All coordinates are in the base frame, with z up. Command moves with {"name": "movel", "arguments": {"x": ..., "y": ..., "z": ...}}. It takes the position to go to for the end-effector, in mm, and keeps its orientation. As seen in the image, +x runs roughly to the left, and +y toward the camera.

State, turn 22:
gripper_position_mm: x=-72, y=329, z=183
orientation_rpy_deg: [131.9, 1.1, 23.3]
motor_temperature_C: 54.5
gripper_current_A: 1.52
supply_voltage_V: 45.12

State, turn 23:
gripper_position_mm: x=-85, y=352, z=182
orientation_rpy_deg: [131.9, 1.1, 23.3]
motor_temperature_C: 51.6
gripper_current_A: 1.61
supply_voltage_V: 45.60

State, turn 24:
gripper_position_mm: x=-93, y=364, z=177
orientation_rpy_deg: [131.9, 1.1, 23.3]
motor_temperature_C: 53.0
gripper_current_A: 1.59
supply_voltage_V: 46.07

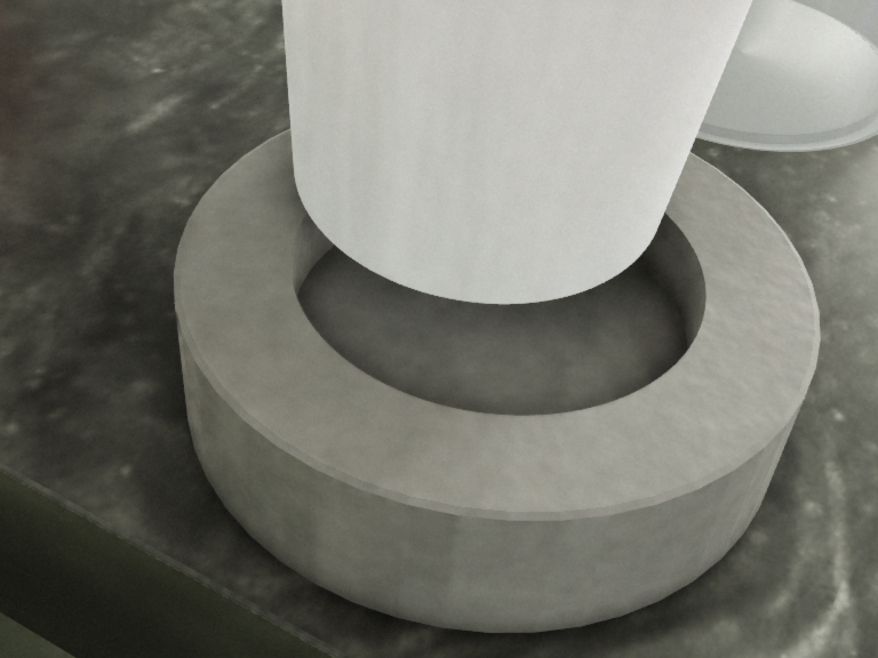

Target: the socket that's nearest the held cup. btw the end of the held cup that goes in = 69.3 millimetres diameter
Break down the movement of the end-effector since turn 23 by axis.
x=-8, y=12, z=-5
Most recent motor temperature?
53.0 C
